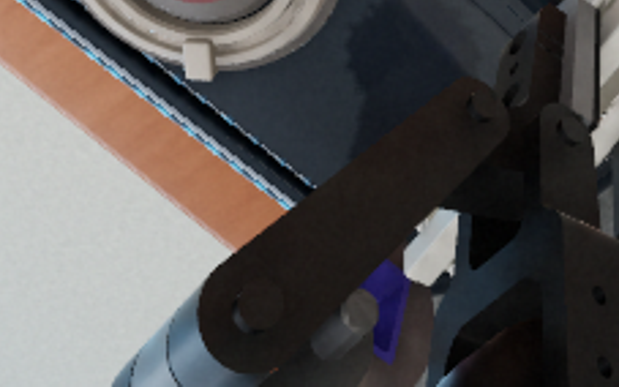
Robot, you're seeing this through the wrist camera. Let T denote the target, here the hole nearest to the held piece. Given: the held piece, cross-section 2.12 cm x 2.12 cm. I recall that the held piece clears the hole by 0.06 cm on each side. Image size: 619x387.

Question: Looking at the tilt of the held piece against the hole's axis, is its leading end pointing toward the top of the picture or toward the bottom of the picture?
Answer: down
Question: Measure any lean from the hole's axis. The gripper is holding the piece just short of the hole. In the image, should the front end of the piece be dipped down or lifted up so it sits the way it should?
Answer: up
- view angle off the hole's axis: 49°
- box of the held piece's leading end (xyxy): [402, 204, 477, 304]
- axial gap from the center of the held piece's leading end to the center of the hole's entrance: 32 mm
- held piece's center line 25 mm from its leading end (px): [499, 183]
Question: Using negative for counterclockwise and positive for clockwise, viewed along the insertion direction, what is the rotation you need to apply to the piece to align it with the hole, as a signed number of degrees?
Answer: +11°
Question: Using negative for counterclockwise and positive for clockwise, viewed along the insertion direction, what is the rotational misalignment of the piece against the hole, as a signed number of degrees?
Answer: -11°
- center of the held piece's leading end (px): [439, 253]
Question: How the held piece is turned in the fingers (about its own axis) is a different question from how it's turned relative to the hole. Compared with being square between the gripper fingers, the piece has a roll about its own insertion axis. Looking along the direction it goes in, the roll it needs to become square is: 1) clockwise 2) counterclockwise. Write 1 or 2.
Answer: 1
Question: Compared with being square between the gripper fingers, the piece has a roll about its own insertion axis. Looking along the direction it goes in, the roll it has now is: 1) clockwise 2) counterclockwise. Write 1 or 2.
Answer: 2
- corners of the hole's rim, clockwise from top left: [347, 234], [405, 280], [387, 354], [323, 305]
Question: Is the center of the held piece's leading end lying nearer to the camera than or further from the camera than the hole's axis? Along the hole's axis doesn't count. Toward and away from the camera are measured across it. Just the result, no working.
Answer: nearer
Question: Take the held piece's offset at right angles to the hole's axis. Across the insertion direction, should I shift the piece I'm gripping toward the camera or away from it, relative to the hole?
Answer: I should shift it away from the camera.
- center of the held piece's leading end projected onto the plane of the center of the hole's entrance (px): [352, 317]
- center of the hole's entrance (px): [366, 292]
